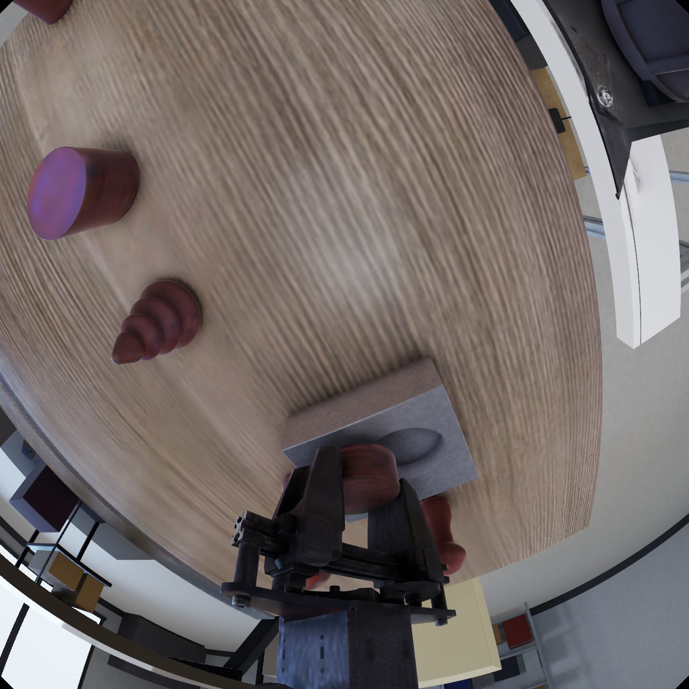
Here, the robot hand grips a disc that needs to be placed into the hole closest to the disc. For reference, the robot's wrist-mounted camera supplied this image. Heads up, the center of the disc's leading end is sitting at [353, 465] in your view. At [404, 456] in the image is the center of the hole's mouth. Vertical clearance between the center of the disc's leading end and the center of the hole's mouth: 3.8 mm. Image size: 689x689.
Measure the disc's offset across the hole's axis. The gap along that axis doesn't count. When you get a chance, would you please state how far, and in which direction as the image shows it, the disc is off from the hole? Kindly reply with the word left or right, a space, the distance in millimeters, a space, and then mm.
left 25.0 mm
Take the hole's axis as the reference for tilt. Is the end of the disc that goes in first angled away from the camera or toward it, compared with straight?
toward
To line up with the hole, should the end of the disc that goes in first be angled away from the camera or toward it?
away
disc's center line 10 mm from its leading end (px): [354, 482]
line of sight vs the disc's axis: 54.2 degrees
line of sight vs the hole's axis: 46.6 degrees
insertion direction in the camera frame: [0.00, -0.44, 0.90]
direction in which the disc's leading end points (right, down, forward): [-0.02, -0.55, 0.84]
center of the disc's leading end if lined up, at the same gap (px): [405, 462]
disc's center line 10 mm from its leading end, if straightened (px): [353, 481]
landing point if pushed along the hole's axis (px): [353, 460]
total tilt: 7.2 degrees
